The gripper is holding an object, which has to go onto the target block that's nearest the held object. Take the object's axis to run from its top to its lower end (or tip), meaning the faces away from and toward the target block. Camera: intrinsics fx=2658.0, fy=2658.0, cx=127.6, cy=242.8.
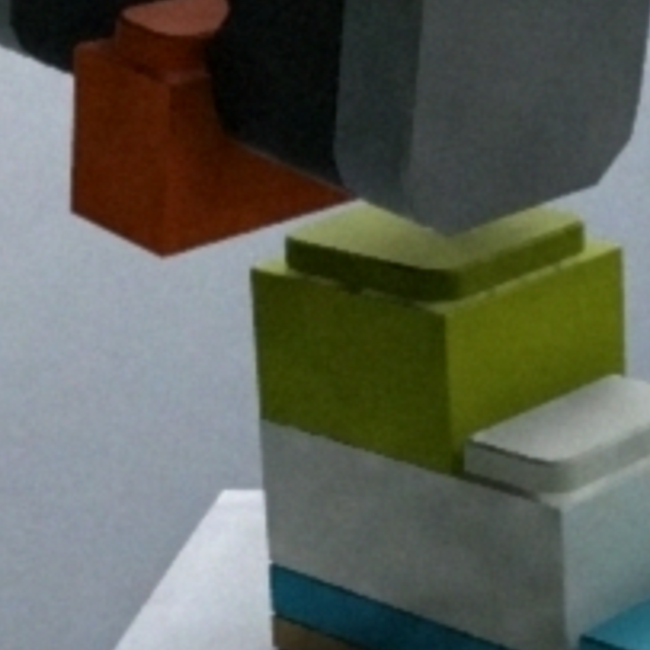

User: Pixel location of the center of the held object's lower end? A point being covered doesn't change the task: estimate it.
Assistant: (329, 174)

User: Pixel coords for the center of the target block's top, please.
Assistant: (433, 225)

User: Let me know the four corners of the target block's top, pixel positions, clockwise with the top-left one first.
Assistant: (267, 235), (426, 181), (600, 215), (441, 275)

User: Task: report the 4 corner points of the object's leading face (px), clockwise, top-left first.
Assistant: (67, 213), (471, 100), (568, 138), (162, 260)

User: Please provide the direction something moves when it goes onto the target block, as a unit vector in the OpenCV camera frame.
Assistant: [0.08, 0.96, 0.28]

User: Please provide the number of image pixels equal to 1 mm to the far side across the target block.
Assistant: 4.8

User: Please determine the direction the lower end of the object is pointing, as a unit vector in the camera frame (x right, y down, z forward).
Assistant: [-0.04, 0.92, 0.39]

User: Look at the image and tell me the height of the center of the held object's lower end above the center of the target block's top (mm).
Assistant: 5.4 mm

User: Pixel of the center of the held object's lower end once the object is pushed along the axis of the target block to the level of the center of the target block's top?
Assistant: (334, 264)

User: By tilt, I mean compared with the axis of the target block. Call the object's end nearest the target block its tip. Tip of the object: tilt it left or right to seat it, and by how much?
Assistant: Right by 7°

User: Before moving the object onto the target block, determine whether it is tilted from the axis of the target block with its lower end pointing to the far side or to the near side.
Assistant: Far side

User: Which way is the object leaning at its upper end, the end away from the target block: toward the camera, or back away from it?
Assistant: Toward the camera

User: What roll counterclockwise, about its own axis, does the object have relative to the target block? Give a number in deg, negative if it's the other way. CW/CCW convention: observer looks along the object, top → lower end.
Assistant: -1

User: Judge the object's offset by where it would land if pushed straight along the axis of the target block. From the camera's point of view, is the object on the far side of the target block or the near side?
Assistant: The near side

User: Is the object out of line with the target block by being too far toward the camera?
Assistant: Yes
